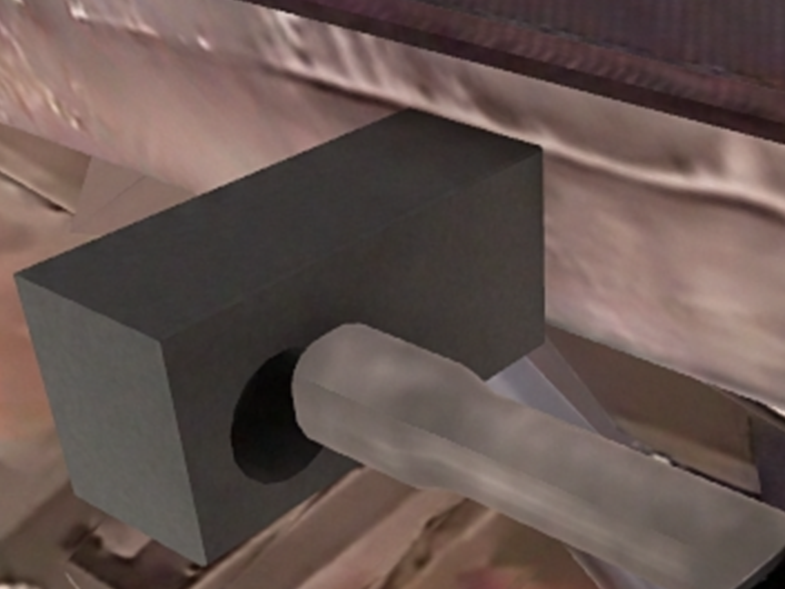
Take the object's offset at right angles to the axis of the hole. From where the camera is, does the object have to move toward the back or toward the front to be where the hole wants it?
back
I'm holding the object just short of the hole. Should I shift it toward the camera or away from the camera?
I should shift it away from the camera.
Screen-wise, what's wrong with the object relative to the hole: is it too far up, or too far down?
It's too far up on the screen.
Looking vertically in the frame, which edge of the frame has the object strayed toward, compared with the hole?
The top edge
